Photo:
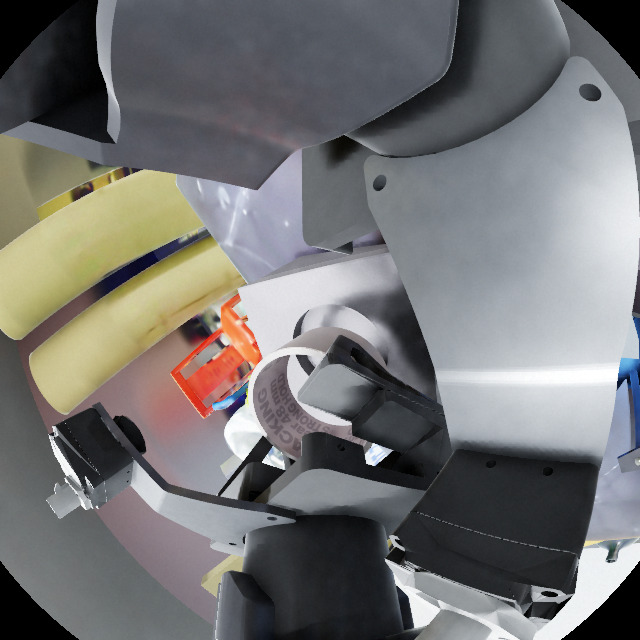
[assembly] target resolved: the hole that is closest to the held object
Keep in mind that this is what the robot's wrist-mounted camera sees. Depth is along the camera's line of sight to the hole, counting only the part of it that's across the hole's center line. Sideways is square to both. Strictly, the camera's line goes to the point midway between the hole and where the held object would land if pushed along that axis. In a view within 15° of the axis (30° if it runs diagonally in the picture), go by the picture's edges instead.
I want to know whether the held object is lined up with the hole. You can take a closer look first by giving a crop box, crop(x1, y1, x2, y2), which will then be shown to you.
crop(260, 260, 490, 490)
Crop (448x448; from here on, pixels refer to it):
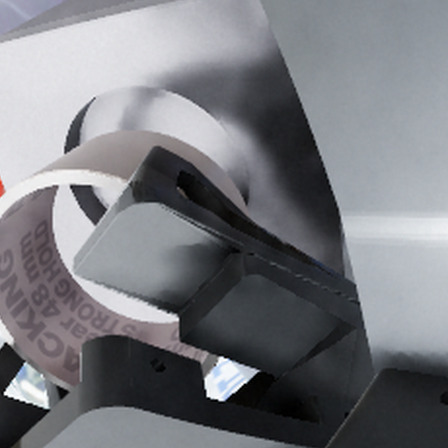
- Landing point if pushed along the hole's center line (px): (172, 197)
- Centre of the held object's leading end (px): (142, 237)
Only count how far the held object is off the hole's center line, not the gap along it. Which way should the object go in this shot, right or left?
It should go left.
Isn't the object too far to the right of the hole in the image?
Yes
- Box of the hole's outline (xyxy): [64, 86, 248, 262]
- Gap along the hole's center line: 31.1 mm
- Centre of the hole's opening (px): (150, 181)
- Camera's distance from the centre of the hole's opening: 22.9 cm
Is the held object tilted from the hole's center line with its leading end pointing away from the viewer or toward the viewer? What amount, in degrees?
Away, 11°
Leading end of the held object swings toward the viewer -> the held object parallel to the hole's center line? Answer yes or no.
Yes
